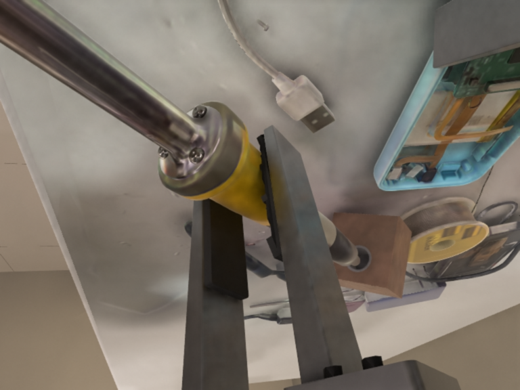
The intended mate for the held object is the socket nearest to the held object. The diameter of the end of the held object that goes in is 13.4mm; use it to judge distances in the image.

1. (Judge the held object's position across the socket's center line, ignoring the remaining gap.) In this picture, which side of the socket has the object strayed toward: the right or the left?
It has strayed toward the right.
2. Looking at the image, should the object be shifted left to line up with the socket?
Yes
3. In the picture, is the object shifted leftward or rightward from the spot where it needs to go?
It's shifted rightward.
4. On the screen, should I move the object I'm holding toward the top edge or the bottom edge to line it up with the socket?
top
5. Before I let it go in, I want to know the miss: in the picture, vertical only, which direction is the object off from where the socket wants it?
Down
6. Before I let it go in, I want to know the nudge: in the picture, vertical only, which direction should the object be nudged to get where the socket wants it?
Up
